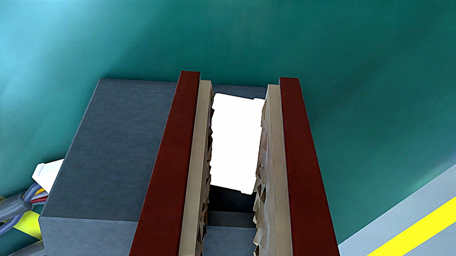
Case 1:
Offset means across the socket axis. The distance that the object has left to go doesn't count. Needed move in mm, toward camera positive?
4.4 mm
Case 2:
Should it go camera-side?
Yes.
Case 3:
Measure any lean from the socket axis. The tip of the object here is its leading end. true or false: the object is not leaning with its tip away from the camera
false
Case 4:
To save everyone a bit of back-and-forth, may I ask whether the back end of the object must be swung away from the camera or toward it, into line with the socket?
Away
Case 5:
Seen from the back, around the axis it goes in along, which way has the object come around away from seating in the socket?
Clockwise
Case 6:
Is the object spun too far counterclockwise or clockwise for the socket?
Clockwise
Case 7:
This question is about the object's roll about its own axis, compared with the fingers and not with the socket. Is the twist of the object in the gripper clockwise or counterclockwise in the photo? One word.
clockwise
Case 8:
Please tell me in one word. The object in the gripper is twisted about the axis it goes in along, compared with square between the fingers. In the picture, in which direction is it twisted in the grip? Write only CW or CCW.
CW
